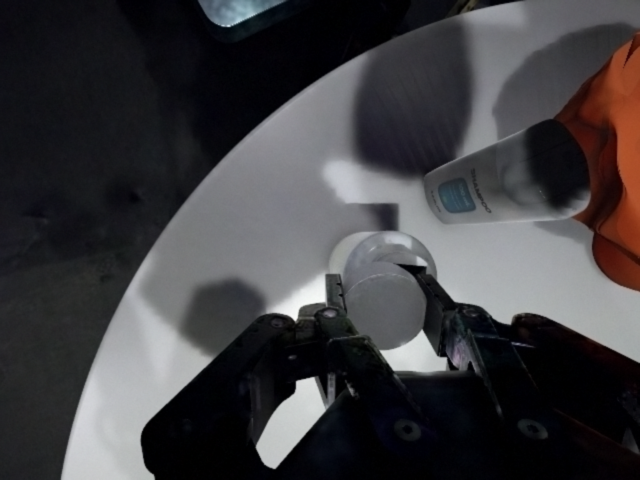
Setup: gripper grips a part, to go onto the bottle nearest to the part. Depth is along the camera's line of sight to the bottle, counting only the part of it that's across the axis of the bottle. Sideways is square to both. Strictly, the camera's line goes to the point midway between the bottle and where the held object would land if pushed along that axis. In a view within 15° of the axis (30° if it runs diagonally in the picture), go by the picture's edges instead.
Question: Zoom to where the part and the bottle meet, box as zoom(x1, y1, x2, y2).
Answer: zoom(260, 150, 470, 360)
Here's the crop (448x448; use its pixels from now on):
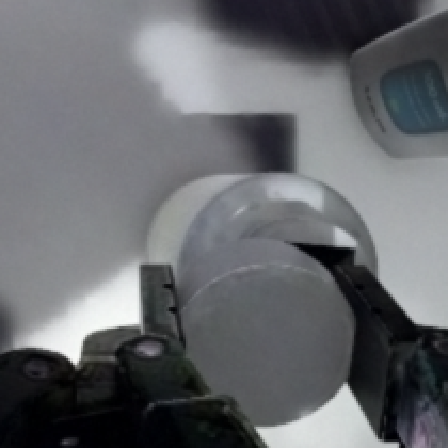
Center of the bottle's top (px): (309, 287)
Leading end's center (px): (251, 310)
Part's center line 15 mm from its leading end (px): (263, 346)
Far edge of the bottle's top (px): (367, 317)
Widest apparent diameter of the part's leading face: 160 px
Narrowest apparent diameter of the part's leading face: 138 px
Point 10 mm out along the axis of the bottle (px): (324, 294)
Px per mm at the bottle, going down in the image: 4.2
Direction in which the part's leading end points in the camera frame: [-0.02, -0.35, 0.94]
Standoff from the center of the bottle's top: 7 mm
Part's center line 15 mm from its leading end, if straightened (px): (270, 323)
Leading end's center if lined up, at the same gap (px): (319, 292)
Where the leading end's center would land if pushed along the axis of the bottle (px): (243, 305)

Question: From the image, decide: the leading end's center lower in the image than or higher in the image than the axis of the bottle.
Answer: Lower

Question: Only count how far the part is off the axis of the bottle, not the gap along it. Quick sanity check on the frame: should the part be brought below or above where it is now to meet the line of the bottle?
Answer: Above

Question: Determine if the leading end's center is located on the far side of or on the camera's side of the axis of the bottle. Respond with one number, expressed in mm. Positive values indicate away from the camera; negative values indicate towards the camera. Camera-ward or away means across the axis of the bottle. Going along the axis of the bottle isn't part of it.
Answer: -13

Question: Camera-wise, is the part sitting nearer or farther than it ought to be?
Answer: nearer

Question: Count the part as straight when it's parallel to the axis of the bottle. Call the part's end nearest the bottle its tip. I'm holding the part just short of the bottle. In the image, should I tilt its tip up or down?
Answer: Down

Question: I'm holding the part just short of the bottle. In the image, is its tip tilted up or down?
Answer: Up
